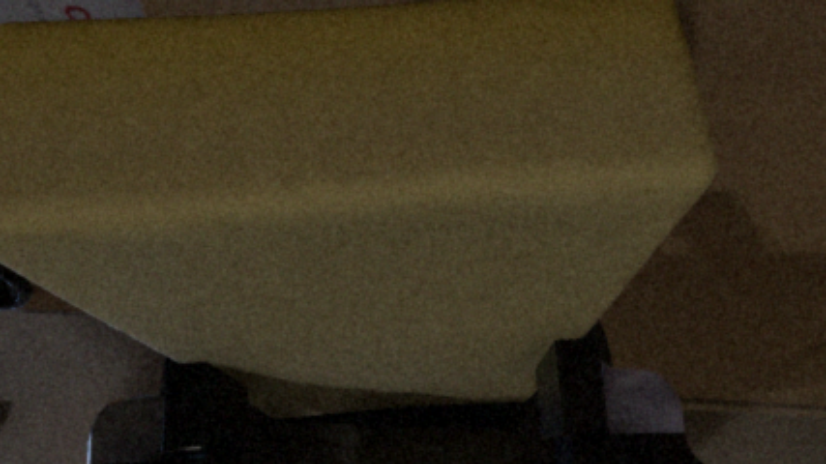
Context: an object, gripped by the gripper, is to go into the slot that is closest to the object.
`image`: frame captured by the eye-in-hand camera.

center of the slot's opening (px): (387, 372)
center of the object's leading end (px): (397, 366)
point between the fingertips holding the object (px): (380, 213)
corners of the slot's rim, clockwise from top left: (262, 320), (519, 327), (523, 429), (245, 420)
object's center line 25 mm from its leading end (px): (390, 342)
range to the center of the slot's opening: 16.2 cm
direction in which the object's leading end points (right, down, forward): [0.01, 0.36, 0.93]
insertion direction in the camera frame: [0.01, 0.44, 0.90]
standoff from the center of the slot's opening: 1.8 mm
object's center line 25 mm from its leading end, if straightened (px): (391, 333)
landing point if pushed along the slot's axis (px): (398, 368)
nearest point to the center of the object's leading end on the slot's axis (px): (386, 370)
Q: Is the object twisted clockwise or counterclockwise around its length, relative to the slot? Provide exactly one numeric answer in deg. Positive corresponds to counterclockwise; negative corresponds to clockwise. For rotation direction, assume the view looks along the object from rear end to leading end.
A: 6
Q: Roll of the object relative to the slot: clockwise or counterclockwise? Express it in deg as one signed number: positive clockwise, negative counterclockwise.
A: -6
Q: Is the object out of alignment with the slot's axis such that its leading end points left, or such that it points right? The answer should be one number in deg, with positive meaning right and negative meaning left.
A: 1
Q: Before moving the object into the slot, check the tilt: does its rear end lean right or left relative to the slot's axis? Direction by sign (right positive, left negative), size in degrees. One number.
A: -1
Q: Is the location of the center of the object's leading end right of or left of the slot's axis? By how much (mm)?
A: 3.0 mm right
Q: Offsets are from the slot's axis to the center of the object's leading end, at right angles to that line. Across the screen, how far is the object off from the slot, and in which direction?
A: 3.0 mm to the right
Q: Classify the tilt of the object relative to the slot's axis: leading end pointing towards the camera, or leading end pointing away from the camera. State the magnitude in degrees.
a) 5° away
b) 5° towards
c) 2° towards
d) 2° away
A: a
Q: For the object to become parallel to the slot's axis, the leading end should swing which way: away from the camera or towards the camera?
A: towards
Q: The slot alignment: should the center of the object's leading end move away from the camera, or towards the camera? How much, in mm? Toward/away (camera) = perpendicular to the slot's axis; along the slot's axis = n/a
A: 0.3 mm towards
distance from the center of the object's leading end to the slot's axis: 3.0 mm
